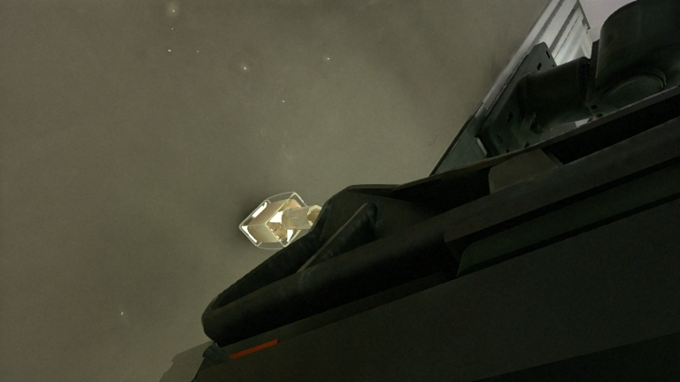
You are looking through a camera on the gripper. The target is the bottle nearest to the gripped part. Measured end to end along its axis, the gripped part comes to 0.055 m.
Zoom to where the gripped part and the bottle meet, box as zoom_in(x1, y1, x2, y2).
zoom_in(270, 160, 370, 260)
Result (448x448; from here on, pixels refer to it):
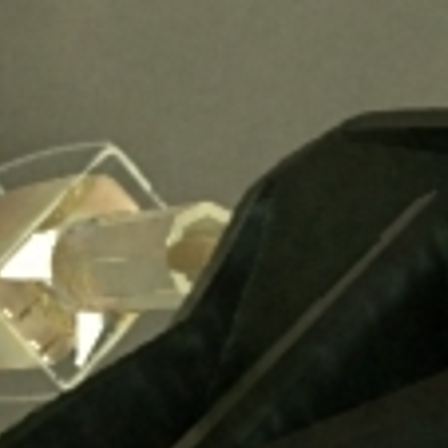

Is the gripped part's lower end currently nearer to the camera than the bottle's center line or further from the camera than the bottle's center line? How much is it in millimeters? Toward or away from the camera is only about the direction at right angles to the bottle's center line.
Nearer, 5.9 mm

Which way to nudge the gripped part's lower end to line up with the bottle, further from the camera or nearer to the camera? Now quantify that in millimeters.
Further, 5.9 mm

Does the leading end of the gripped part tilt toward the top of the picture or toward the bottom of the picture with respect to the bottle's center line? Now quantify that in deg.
Up, 5°

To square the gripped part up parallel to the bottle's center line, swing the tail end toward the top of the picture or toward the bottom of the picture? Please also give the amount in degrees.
Up, 5°

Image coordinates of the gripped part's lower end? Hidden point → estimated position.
(171, 253)

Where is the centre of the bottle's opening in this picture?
(208, 252)

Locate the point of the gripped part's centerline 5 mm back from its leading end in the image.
(195, 255)

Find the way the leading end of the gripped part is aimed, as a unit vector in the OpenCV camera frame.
[-0.55, 0.02, 0.84]

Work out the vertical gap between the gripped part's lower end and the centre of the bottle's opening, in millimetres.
2.0 mm

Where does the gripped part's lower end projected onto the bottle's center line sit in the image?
(219, 251)

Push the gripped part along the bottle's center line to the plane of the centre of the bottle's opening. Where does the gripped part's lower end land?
(161, 254)

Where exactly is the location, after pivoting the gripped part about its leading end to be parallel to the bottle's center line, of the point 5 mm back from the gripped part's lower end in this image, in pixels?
(197, 250)
